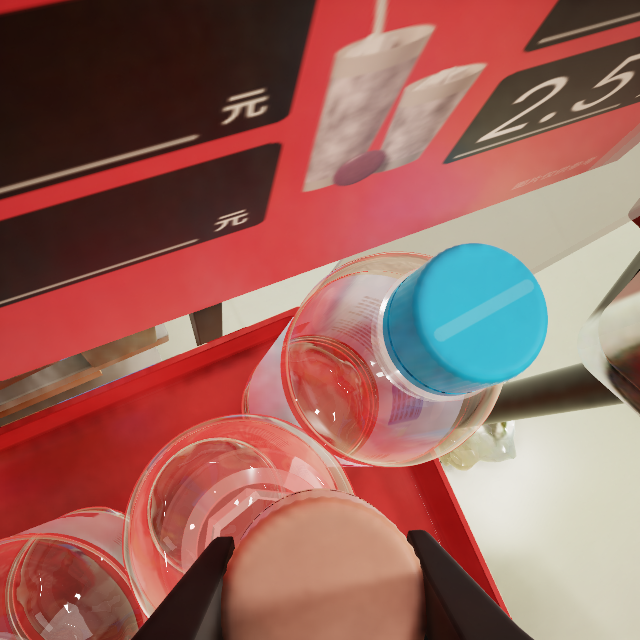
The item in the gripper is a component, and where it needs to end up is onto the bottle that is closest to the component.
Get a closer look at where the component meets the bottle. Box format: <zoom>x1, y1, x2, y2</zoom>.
<zoom>120, 310, 450, 640</zoom>
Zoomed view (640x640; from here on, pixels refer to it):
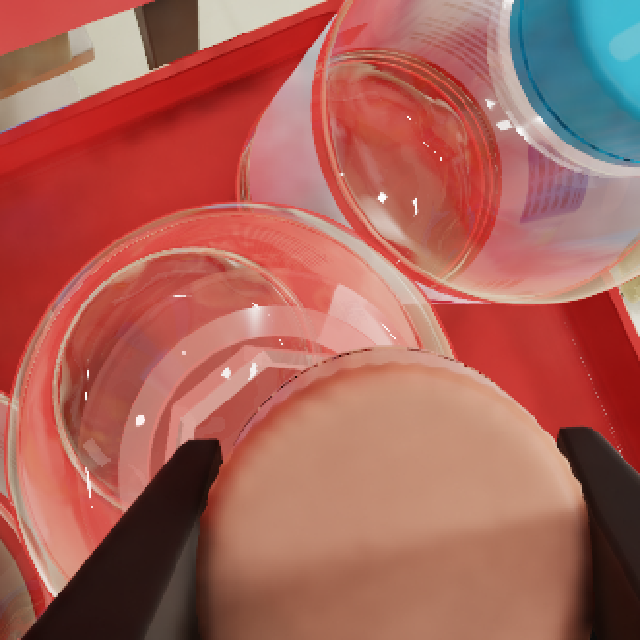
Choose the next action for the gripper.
Tilt the component's rear end 10° right, pivoting on its leading end. Move the component 6.9 mm left and 2.6 mm toward the top of the picture. Then slide it straight on.
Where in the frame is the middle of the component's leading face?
(389,524)
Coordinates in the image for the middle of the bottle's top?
(299,485)
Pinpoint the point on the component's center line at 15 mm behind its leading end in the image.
(395,560)
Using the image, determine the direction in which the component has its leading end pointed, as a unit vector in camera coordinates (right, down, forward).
[-0.03, 0.20, 0.98]
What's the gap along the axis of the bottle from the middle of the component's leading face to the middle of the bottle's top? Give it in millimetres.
Can't tell exactly from nearly end-on: probably 3 to 16 mm. A side view would settle it.
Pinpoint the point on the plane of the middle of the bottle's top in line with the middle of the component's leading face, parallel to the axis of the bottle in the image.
(374,513)
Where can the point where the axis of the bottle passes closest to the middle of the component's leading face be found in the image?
(309,495)
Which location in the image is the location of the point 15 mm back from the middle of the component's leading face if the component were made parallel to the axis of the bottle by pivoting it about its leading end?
(430,556)
